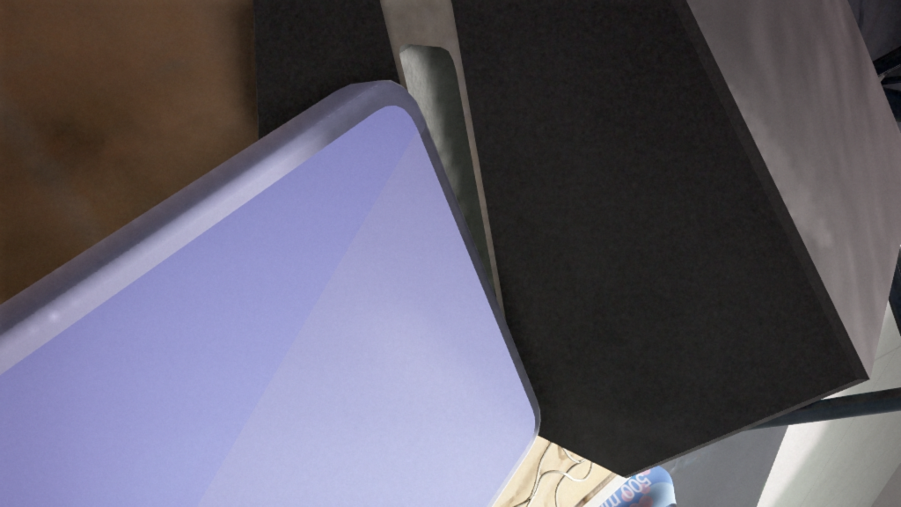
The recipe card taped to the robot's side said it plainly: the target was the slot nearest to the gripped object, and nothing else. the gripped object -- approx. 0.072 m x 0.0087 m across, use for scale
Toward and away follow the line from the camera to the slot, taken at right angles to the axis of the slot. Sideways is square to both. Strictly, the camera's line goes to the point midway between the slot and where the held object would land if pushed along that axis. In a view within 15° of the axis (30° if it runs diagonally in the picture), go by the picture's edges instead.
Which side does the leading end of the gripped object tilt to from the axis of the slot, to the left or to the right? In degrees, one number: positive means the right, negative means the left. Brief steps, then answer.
Leading end at (473, 276)
30 mm back along its center line: (346, 413)
If it were straight, that would be at (351, 415)
The difference has a component of 5.0 px to the left
At about 7.41 px/mm, that's 5.0 / 7.41 = 0.7 mm
Its tail end leans asin(0.7 / 30) = 1° that way, so its leading end points to the right
Answer: +1

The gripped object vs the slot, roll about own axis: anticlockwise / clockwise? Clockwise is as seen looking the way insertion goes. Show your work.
Across its leading end, its midline runs from (392, 80) to (529, 411)
Matched to the slot, that would run from (431, 81) to (499, 398)
So it's rolled about 12° anticlockwise
Answer: Anticlockwise

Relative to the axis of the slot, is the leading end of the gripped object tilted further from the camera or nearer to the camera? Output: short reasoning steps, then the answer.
If it were straight, the gripped object would be seen about 56° from end-on
It's seen about 58° from end-on
Its tail end leans 58 - 56 = 2° further from the camera, so its leading end points nearer to the camera
Answer: Nearer

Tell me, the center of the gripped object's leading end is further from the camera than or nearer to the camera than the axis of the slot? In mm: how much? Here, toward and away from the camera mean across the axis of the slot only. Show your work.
Leading end at (473, 276), slot at (467, 253)
Gap along the axis ≈ 4.2 mm
Pushed straight in, it lands at (487, 260)
Its miss has a component of 8.3 px nearer to the camera
Scale that way ≈ 3.42 px/mm
Offset = 8.3 / 3.42 = 2.4 mm
Answer: 2.4 mm nearer
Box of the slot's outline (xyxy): [396, 43, 513, 392]
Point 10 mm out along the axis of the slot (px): (432, 291)
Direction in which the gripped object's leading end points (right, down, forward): [0.60, -0.60, 0.53]
